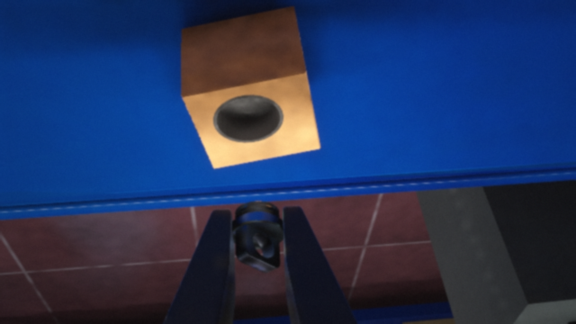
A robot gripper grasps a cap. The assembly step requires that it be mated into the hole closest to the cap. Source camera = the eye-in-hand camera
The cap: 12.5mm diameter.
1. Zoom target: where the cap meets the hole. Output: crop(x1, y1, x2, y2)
crop(110, 44, 390, 324)
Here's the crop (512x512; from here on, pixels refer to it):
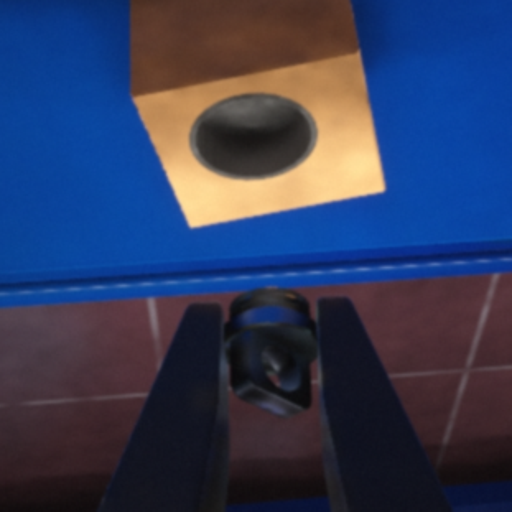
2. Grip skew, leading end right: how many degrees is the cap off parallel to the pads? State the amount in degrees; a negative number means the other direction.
0
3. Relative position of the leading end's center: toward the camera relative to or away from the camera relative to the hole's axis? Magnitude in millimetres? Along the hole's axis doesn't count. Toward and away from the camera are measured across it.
1.9 mm toward
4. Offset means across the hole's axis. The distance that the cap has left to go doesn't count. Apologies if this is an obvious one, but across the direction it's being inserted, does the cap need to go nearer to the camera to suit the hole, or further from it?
further
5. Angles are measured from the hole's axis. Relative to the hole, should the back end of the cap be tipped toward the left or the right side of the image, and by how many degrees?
Toward the right side, 3 degrees
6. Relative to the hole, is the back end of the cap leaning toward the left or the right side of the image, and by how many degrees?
Toward the left side, 3 degrees
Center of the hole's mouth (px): [253, 138]
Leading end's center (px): [269, 307]
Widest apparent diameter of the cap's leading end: 81 px
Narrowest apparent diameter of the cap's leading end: 44 px
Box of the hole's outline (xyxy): [195, 98, 311, 176]
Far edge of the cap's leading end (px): [271, 329]
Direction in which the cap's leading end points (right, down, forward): [-0.05, -0.79, 0.61]
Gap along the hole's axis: 30.6 mm
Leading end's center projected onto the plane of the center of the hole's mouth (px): [253, 129]
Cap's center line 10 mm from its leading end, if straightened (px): [276, 377]
